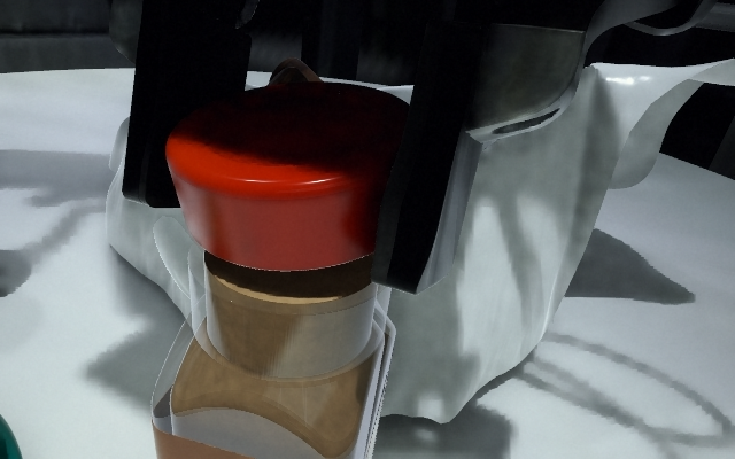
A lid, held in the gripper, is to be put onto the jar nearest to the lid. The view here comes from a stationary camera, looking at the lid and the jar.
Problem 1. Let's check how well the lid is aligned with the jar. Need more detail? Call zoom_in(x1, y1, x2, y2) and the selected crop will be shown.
zoom_in(90, 30, 480, 420)
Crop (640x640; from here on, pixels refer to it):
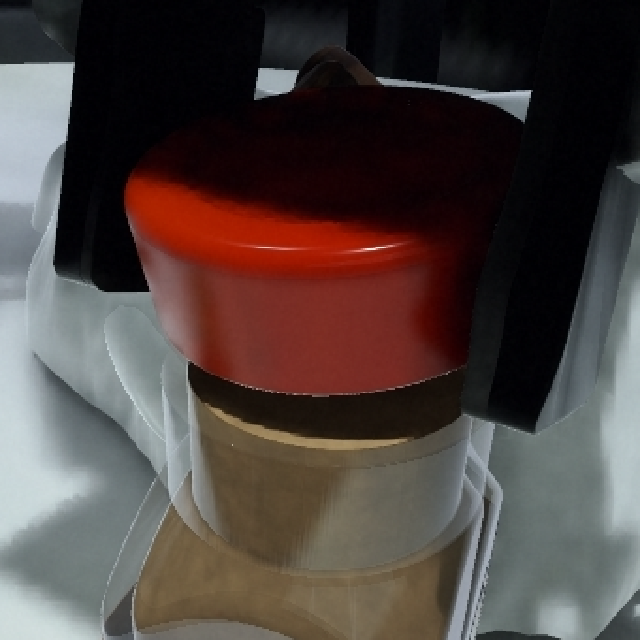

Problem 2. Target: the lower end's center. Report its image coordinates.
[354, 272]

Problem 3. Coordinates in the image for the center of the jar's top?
[337, 362]

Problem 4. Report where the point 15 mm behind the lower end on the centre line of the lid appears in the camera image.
[339, 152]

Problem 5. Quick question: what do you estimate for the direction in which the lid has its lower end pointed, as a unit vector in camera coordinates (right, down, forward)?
[0.03, 0.80, 0.60]

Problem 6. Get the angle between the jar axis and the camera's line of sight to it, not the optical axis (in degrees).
59 degrees

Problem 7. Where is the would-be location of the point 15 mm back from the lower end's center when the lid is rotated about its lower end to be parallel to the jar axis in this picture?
[363, 146]

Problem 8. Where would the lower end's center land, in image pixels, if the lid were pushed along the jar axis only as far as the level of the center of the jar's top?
[350, 337]

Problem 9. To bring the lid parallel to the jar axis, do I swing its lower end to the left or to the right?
Left

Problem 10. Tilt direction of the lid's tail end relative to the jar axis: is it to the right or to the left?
Left

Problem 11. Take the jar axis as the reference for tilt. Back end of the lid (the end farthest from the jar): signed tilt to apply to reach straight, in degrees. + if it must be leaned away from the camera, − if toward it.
8°

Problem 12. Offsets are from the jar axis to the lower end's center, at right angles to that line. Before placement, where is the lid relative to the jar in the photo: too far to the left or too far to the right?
It's too far to the right.

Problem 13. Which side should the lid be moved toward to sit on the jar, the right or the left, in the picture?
left

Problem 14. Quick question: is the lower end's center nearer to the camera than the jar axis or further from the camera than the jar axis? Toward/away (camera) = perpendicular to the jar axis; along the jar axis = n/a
Further

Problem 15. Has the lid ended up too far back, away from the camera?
Yes

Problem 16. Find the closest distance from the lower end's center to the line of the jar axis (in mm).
6 mm
